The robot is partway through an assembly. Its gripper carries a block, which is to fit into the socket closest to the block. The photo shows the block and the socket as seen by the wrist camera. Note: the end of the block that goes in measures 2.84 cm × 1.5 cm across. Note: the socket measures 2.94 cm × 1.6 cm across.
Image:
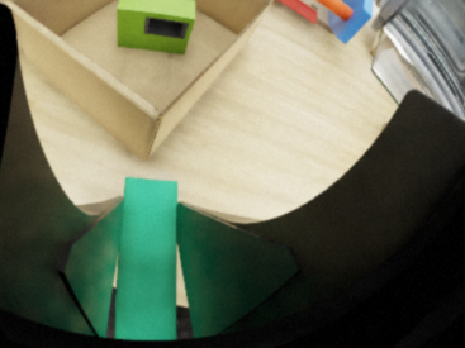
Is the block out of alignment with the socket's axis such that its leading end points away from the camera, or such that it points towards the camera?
Away

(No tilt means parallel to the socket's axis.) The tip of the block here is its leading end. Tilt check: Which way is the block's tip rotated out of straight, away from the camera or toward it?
The tip is rotated 10° away from the camera.

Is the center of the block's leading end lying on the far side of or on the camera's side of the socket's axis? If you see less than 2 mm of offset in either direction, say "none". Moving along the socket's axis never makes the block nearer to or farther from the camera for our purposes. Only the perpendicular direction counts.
none

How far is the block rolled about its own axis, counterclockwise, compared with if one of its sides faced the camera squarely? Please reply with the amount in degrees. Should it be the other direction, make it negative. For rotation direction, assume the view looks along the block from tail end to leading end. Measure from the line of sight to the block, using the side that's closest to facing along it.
-2

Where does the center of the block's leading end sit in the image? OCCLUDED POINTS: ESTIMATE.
x=150, y=183

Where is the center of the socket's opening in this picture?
x=165, y=28

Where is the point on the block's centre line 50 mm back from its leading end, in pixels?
x=146, y=273

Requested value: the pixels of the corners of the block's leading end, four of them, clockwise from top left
x=125, y=176, x=177, y=181, x=173, y=190, x=126, y=186

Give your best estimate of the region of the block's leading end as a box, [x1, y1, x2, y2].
[125, 176, 177, 190]

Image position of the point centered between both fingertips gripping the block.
x=148, y=205

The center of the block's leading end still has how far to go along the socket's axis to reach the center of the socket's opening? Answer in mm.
124.0 mm

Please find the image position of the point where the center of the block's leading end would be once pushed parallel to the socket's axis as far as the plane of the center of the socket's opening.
x=165, y=27
